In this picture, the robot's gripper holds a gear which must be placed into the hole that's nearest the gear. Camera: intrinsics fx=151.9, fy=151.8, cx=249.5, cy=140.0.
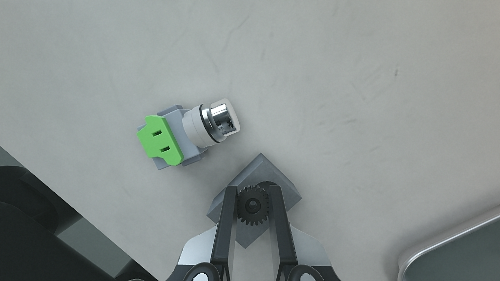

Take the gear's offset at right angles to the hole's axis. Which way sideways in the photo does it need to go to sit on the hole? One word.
right
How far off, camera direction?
3.8 mm too close to the camera.
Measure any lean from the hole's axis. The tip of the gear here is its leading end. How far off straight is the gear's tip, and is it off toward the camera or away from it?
18.6°, away from the camera
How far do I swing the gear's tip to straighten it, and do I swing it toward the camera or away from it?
18.6°, toward the camera
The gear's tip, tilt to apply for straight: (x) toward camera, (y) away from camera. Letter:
x
